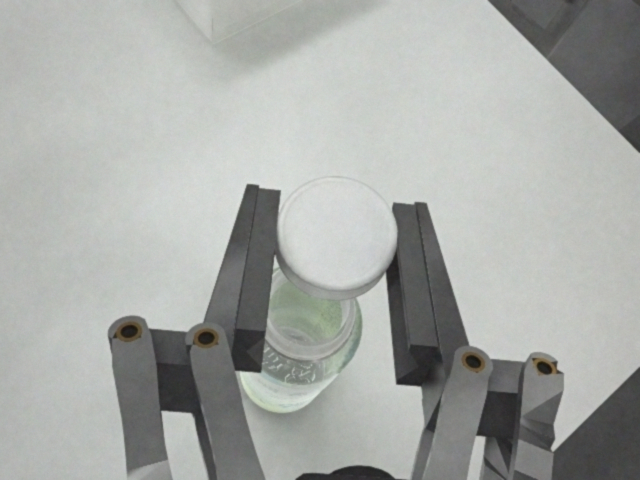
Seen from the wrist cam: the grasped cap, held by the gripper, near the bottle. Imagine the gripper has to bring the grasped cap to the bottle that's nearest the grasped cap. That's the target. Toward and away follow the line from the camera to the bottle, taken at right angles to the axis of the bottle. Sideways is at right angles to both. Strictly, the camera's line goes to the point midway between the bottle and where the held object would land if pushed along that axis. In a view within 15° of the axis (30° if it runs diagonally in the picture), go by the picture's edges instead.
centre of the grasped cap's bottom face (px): [333, 243]
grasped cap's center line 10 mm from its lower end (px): [336, 233]
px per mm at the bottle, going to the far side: 2.5
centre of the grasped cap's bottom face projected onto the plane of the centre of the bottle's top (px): [321, 272]
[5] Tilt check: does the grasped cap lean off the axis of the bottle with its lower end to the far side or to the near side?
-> far side
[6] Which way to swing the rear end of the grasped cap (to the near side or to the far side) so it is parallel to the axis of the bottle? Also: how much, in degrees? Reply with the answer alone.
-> far side, 3°
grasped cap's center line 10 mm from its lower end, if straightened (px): [337, 232]
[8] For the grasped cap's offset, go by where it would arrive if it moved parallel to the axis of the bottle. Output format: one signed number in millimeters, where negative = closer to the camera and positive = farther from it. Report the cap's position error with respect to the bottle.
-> 12.7
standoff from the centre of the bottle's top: 32.4 mm
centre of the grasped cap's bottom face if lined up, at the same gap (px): [320, 276]
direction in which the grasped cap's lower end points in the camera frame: [-0.09, 0.33, 0.94]
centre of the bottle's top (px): [309, 301]
